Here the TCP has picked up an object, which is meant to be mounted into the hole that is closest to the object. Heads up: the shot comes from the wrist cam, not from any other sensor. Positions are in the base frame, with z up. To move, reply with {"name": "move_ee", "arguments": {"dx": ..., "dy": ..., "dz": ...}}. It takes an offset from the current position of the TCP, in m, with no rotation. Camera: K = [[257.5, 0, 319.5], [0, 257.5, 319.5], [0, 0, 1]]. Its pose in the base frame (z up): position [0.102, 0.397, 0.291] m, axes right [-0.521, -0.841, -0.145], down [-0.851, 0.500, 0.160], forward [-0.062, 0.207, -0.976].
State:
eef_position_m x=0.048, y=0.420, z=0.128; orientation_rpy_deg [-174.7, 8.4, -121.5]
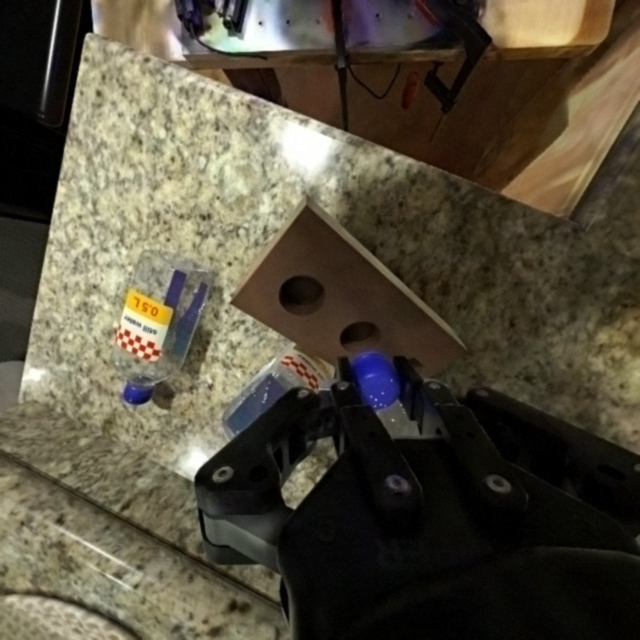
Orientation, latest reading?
[-174.7, 8.4, -121.5]
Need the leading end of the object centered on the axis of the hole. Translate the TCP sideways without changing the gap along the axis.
{"name": "move_ee", "arguments": {"dx": -0.005, "dy": 0.002, "dz": -0.003}}
